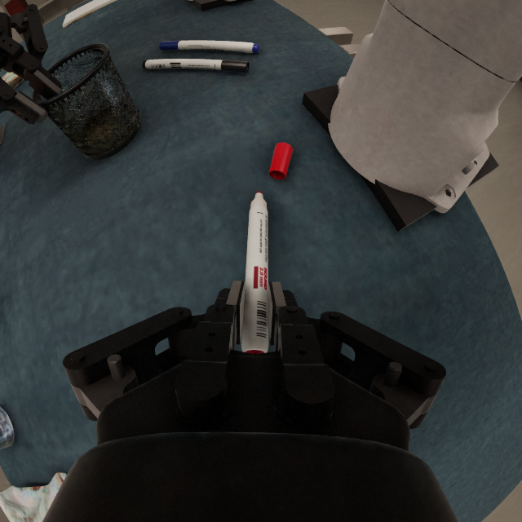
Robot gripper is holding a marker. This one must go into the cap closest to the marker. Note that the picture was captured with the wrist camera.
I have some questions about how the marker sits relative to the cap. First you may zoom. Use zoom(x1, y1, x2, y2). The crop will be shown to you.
zoom(220, 130, 320, 230)
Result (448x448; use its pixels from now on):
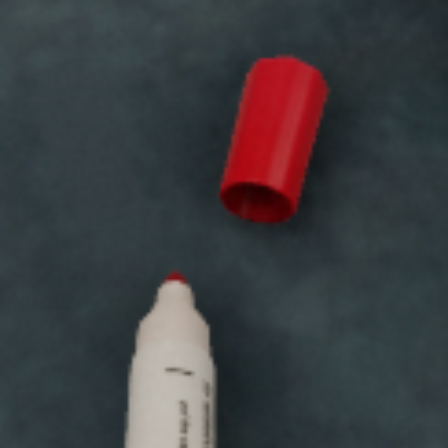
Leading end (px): (175,274)
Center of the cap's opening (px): (256,203)
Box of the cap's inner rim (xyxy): [223, 183, 290, 221]
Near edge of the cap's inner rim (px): (262,185)
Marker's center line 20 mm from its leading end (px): (173,345)
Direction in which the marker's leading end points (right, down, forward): [0.01, -0.82, 0.58]
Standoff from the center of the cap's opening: 19.0 mm
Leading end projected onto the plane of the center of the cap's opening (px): (197,193)

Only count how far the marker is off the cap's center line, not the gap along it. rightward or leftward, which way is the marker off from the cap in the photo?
leftward

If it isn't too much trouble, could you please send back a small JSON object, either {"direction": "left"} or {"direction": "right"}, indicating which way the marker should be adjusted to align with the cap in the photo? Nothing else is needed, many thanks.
{"direction": "right"}

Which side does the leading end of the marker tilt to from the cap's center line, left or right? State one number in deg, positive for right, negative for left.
-9.1

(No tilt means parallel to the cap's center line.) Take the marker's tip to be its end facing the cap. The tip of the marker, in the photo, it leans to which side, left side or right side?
left

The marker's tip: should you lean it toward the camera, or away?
toward

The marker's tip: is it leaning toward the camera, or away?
away

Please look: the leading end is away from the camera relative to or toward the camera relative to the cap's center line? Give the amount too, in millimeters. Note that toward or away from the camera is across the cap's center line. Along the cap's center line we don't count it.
2.0 mm away

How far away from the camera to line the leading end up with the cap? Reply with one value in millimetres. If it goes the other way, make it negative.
-2.0
